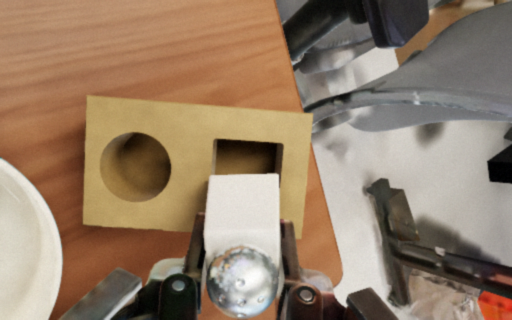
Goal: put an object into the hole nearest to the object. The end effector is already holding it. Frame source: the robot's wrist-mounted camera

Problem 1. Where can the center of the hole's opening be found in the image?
(246, 175)
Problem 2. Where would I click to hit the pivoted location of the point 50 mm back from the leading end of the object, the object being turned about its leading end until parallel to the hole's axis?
(246, 235)
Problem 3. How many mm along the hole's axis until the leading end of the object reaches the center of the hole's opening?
Hard to tell when looking along the axis: roughly 0 to 14 mm. A side view would help.
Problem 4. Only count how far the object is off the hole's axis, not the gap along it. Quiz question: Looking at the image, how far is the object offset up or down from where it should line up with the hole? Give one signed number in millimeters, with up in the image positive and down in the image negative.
-15.5 mm
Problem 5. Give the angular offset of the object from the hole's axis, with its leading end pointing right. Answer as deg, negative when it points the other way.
+1.3
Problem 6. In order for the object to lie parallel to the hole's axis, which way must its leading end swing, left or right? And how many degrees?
Left, 1.3°
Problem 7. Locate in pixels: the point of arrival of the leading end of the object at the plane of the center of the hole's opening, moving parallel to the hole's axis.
(244, 204)
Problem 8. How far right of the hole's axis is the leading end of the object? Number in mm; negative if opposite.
-0.8
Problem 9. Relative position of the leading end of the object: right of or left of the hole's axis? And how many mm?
Left, 0.8 mm
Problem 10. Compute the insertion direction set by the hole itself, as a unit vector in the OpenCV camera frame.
[-0.04, -0.11, 0.99]
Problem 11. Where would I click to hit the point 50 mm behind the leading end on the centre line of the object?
(243, 255)
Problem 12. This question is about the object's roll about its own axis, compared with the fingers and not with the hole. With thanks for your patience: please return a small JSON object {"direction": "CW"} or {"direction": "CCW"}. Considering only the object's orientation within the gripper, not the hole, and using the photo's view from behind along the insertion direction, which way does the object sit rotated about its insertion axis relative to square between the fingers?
{"direction": "CCW"}
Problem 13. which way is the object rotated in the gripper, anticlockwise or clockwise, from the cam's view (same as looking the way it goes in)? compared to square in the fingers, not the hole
anticlockwise
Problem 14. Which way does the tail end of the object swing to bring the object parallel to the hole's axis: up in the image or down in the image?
Up
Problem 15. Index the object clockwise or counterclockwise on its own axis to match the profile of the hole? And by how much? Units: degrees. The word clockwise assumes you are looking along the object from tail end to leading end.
Clockwise, 5.7°
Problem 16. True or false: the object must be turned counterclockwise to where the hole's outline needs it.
False
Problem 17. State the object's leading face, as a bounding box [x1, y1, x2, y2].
[209, 172, 278, 237]
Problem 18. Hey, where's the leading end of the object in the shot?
(244, 205)
